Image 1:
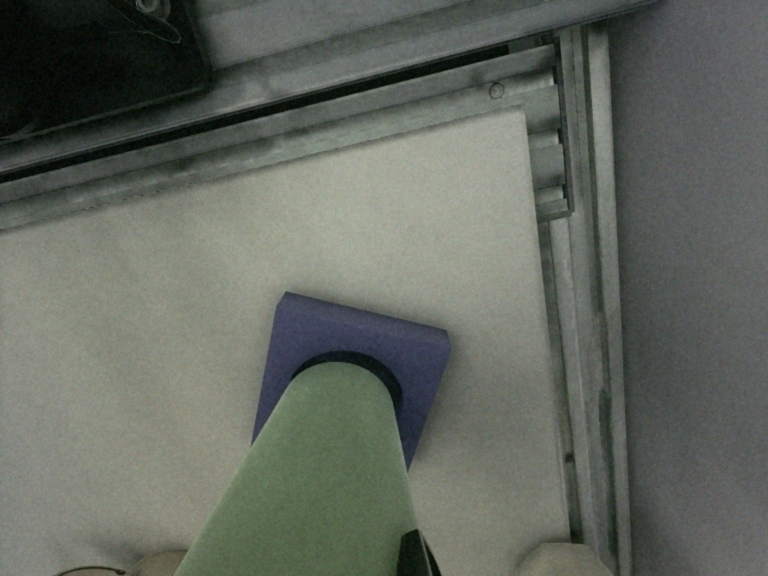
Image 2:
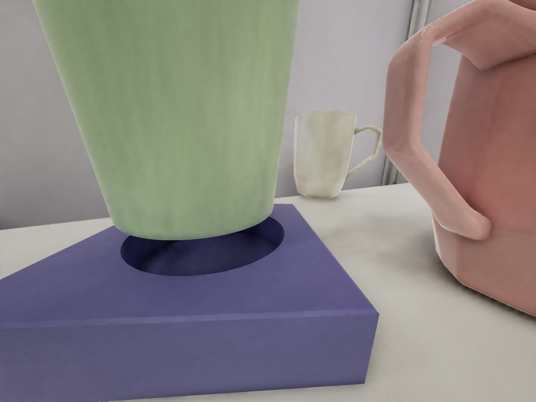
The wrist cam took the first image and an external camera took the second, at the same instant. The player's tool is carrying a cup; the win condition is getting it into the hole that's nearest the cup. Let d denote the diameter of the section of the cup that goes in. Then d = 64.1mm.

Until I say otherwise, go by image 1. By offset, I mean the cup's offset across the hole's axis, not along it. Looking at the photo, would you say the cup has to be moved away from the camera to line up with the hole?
Yes
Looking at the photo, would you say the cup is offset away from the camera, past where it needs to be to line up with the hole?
No
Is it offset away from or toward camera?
Toward
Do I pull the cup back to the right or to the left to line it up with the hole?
right
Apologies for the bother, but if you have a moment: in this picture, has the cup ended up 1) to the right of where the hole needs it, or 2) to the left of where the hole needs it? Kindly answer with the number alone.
2
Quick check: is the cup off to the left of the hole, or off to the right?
It's off to the left.
